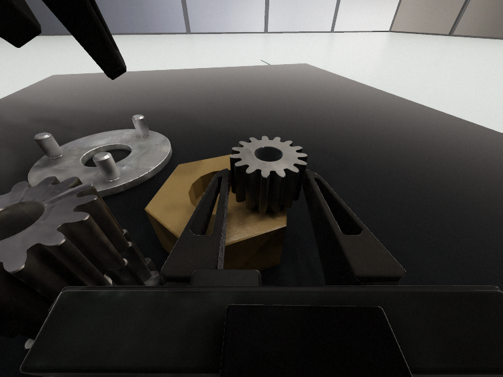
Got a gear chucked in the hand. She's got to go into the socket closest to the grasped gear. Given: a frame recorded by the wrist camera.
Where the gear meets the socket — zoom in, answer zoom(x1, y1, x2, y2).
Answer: zoom(140, 90, 380, 330)
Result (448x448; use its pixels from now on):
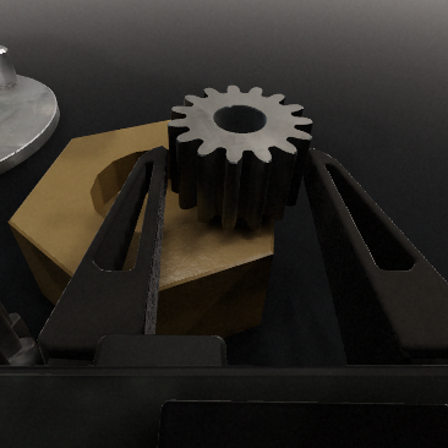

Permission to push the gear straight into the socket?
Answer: No. Move the gear 27.1 mm to the left and 6.2 mm away from the viewer. Then slide it straight in.

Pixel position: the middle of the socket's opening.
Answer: x=155, y=185

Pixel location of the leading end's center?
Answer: x=234, y=184

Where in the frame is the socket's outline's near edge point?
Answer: x=150, y=232

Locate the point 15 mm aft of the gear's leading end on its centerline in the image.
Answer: x=237, y=147

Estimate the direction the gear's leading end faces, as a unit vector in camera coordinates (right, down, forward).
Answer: [-0.02, 0.75, 0.66]

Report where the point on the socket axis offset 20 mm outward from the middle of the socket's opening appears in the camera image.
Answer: x=149, y=137

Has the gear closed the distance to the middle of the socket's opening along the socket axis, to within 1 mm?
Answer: no

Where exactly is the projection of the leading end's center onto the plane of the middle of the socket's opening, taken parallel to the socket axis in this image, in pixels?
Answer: x=233, y=194

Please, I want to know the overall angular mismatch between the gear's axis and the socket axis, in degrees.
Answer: 1
